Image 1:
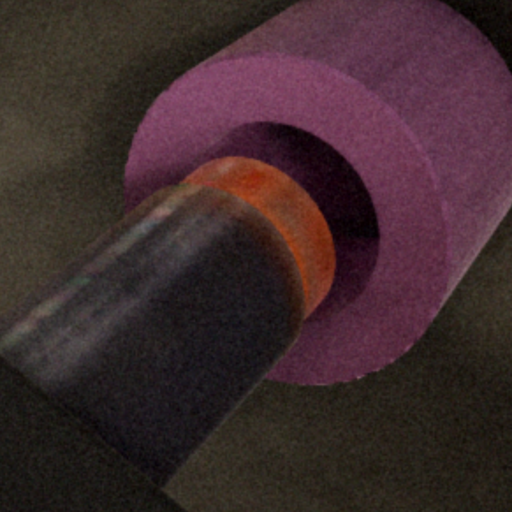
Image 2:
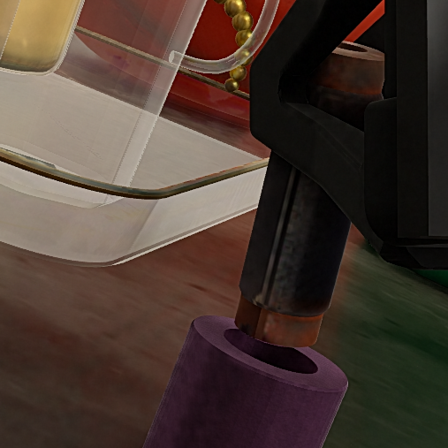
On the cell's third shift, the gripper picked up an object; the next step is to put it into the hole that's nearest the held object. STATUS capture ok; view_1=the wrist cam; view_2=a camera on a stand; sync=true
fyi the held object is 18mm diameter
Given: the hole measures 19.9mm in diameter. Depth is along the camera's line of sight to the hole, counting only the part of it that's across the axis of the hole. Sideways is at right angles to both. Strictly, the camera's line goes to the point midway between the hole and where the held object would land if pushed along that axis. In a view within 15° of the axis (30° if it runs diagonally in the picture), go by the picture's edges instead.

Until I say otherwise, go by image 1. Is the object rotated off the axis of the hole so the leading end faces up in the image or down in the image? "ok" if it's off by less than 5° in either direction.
ok
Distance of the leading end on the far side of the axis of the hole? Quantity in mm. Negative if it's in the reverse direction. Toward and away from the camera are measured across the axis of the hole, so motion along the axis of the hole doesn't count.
0.4
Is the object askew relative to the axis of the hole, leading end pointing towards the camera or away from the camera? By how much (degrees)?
9° towards
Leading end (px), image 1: (256, 236)
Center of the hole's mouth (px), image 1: (277, 223)
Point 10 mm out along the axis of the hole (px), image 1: (235, 263)
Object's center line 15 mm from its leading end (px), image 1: (171, 316)
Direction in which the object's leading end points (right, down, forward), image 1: [0.54, -0.32, 0.78]
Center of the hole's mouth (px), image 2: (270, 350)
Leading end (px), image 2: (274, 332)
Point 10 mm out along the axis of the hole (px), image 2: (289, 305)
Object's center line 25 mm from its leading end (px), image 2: (304, 213)
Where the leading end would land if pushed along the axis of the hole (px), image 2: (267, 349)
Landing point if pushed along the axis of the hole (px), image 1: (271, 222)
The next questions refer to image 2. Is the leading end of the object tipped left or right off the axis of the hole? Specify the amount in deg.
8° right
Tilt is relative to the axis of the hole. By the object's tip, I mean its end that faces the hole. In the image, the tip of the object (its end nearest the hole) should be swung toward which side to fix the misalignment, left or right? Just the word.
left
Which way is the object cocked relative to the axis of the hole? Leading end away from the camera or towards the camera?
Away
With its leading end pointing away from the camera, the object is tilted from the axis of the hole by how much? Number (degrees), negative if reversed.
5
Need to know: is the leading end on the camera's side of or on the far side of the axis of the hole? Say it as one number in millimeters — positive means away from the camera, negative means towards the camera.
0.2
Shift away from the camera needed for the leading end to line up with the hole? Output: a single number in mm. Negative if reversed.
-0.2
